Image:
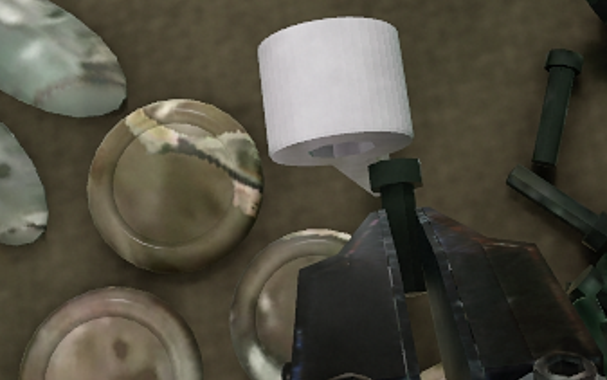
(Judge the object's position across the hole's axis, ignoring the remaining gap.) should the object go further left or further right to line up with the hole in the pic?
further left
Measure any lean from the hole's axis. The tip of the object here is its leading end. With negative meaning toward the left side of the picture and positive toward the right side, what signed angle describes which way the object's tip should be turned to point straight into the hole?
-2°
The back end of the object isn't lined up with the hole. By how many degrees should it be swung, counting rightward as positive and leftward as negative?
+2°
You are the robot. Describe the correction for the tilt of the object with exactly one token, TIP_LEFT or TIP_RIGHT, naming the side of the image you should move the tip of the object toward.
TIP_LEFT
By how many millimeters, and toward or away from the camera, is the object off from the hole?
2.3 mm toward the camera.
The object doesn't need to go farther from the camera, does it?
Yes, it does.
